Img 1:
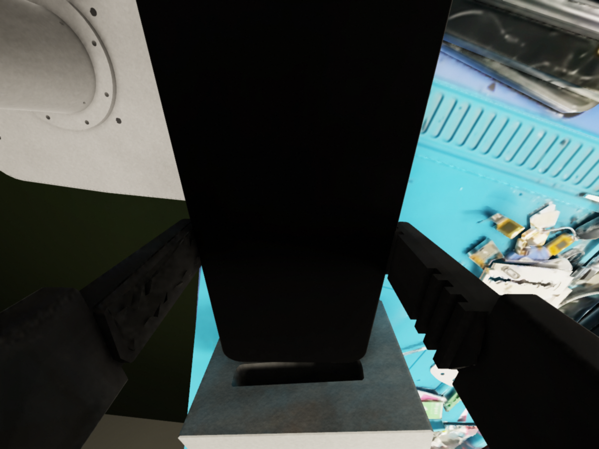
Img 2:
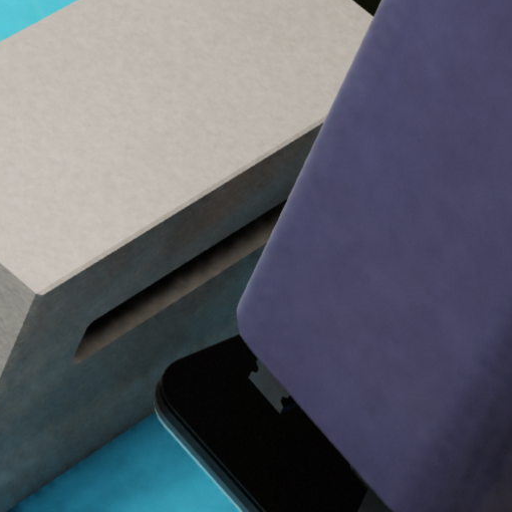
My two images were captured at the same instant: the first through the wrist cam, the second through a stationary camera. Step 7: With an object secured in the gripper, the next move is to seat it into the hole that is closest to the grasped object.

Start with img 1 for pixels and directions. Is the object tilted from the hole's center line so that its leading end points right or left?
left
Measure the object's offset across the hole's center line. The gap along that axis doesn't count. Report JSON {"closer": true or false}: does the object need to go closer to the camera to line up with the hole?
{"closer": false}
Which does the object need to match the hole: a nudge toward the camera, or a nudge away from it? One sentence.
It needs a nudge away from the camera.
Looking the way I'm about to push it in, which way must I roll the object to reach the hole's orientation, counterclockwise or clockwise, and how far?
Clockwise, 2°.
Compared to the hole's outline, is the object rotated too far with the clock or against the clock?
against
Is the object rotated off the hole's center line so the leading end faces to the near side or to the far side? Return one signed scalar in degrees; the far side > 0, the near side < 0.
4
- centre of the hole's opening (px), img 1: (295, 371)
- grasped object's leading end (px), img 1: (294, 356)
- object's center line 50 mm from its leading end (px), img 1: (294, 268)
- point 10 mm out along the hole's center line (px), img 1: (292, 359)
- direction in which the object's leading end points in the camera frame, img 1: [-0.01, 0.89, 0.45]
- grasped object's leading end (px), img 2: (276, 325)
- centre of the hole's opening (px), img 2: (201, 268)
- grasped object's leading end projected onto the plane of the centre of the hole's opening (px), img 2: (198, 260)
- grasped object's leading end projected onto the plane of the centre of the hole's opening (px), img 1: (301, 378)
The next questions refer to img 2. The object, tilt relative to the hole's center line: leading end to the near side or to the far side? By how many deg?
far side, 8 degrees
